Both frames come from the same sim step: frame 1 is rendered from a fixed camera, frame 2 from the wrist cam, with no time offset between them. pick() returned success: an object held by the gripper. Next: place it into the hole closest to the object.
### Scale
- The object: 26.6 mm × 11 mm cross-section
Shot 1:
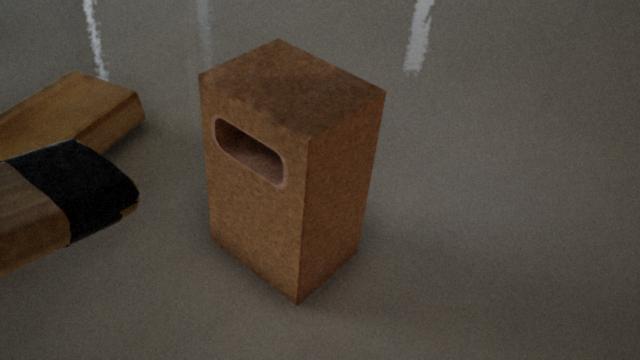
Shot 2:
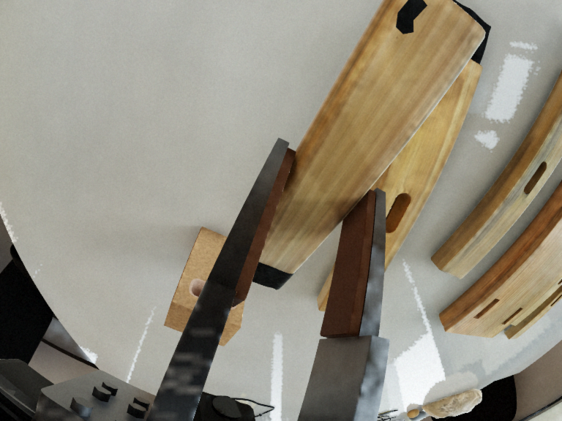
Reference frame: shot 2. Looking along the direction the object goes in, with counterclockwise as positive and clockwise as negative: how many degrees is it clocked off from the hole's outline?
-3°

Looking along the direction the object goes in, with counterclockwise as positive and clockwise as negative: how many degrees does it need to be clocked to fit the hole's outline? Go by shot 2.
3°

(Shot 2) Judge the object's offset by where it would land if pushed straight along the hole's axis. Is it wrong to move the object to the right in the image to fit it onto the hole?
Yes

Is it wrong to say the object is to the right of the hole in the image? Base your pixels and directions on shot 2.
No

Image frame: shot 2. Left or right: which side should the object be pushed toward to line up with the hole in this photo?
left

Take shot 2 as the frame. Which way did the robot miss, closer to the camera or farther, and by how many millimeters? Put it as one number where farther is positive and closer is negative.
-1.0 mm

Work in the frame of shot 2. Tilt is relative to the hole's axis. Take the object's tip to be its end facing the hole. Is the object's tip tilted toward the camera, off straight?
No.

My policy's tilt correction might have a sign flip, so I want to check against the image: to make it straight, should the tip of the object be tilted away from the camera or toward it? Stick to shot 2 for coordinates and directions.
The tip should be tilted toward the camera.

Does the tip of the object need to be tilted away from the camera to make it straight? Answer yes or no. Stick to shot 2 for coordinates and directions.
no
